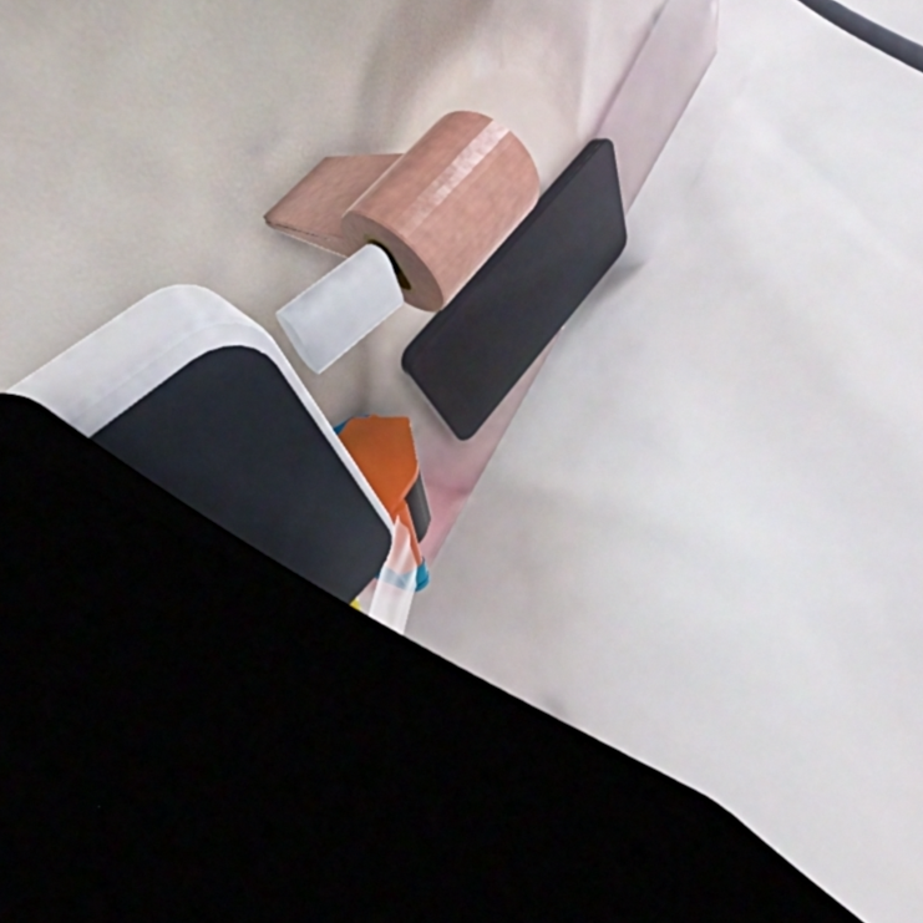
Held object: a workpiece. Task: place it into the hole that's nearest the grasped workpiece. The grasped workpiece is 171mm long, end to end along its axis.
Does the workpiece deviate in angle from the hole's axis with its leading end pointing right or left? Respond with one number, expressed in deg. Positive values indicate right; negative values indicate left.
7
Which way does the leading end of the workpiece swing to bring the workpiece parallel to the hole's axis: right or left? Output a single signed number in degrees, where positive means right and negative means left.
-7
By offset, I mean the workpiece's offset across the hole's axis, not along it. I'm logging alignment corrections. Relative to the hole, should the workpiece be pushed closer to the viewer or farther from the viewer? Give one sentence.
It should be pushed farther from the viewer.
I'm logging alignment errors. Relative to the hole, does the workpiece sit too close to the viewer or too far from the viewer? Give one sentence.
It sits too close to the viewer.
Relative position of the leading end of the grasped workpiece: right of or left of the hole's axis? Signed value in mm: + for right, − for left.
0.7
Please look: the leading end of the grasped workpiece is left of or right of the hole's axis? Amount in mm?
Right, 0.7 mm
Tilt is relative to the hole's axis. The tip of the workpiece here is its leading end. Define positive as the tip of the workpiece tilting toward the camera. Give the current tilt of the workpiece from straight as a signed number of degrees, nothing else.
-7
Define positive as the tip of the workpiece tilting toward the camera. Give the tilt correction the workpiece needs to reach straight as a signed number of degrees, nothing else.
7
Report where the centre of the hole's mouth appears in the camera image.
[389, 265]
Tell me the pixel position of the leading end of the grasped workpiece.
[384, 275]
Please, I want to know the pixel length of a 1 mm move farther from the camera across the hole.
1.6
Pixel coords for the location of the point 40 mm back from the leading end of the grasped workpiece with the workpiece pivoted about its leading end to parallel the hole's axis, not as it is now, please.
[235, 433]
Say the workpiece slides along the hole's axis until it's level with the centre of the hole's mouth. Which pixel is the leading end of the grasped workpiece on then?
[401, 257]
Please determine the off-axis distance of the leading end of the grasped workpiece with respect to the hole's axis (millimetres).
7.7 mm
